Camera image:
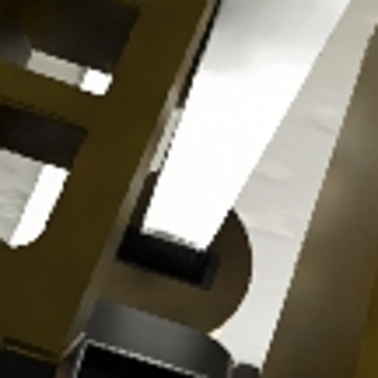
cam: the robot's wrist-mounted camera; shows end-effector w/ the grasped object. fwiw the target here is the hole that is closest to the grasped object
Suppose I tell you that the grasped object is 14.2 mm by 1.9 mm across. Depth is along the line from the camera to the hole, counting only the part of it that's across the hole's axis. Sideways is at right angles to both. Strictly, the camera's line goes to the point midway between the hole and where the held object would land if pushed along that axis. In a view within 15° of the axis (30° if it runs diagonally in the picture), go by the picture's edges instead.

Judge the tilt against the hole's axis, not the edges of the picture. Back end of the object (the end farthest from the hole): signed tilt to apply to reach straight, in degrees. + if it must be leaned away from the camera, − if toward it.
6°
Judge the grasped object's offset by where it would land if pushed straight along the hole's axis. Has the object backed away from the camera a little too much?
Yes
